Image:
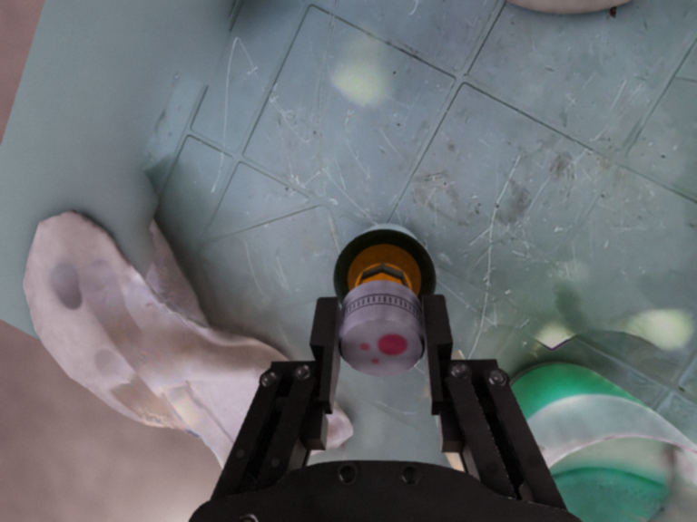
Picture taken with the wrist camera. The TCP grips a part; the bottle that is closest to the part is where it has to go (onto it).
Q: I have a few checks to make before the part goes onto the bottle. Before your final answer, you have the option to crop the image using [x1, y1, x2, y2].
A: [310, 240, 470, 400]
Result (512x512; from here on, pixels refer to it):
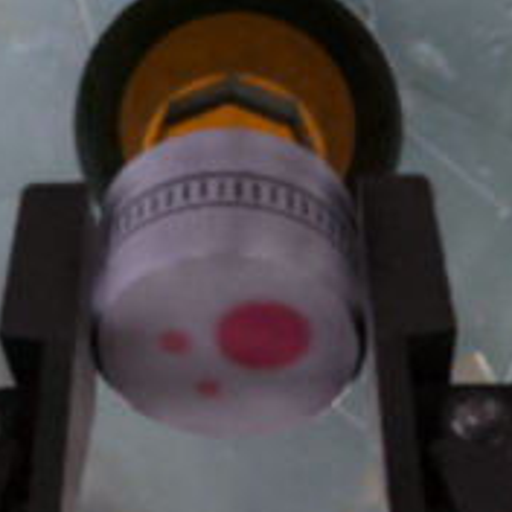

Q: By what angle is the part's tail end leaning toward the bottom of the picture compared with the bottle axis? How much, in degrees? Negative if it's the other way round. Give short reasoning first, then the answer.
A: Leading end at (227, 231)
10 mm back along its center line: (227, 292)
If it were straight, that would be at (224, 256)
The difference has a component of 39.1 px toward the bottom of the picture
At about 9.07 px/mm, that's 39.1 / 9.07 = 4.3 mm
Its tail end leans asin(4.3 / 10) = 25° that way, so its leading end points toward the top of the picture
So: 25

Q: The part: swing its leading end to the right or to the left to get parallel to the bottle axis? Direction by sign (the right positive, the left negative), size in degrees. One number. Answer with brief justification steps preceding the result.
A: Leading end at (227, 231)
10 mm back along its center line: (227, 292)
If it were straight, that would be at (224, 256)
The difference has a component of 2.7 px to the right
At about 9.41 px/mm, that's 2.7 / 9.41 = 0.3 mm
Its tail end leans asin(0.3 / 10) = 2° that way, so its leading end points to the left
So: 2

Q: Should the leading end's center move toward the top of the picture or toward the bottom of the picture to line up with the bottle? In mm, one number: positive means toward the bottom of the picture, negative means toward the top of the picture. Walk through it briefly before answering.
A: Leading end at (227, 231), bottle at (230, 188)
Gap along the axis ≈ 14.2 mm
Pushed straight on, it lands at (230, 200)
Its miss has a component of 12.6 px toward the bottom of the picture
Scale that way ≈ 7.84 px/mm
Offset = 12.6 / 7.84 = 1.6 mm
So: -1.6
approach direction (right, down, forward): [0.11, -0.14, 0.98]
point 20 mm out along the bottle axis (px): (225, 230)
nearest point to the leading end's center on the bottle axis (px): (226, 217)
